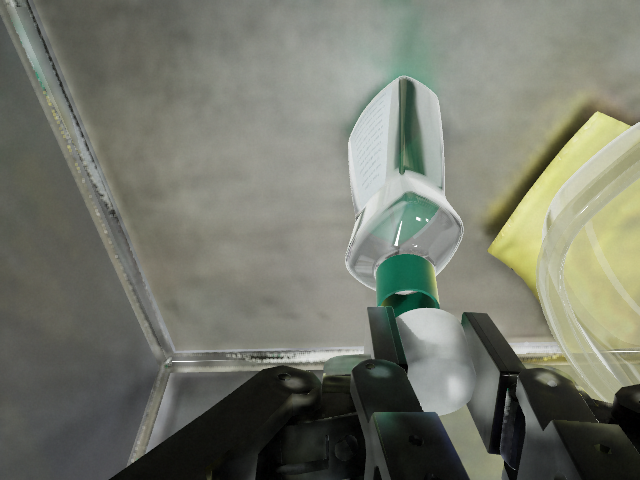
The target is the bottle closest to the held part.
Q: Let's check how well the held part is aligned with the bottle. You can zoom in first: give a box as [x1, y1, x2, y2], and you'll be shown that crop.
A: [300, 160, 570, 430]
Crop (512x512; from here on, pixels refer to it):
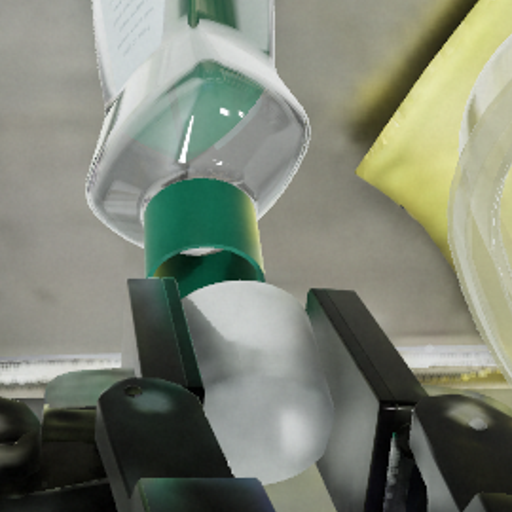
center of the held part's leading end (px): x=233, y=337
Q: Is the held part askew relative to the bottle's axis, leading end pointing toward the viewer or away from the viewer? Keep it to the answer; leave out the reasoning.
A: away
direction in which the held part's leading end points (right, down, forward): [0.00, -0.57, 0.82]
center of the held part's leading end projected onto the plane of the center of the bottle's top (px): x=223, y=242
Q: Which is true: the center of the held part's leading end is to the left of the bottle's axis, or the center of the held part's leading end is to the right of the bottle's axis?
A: right
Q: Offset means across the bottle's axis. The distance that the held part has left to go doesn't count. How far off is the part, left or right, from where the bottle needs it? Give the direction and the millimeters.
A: 3.8 mm right
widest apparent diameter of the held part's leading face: 155 px
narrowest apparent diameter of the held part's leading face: 110 px
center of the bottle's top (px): x=204, y=286
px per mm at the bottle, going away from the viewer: 4.0
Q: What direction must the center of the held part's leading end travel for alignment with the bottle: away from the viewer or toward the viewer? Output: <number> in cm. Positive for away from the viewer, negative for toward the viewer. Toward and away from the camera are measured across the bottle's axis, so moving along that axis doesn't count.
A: 0.99
